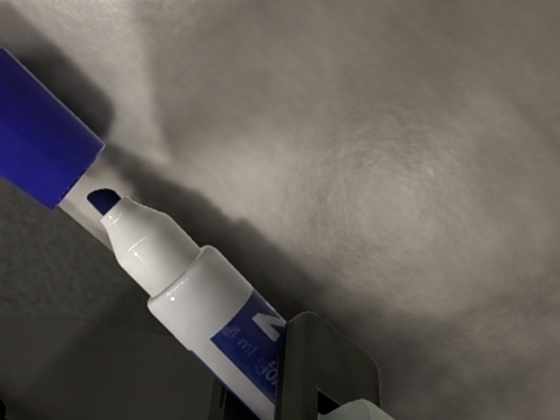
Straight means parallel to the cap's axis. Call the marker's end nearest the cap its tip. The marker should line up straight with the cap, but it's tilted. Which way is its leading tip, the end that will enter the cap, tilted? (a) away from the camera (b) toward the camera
a

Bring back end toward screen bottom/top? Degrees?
Toward screen top, 7°
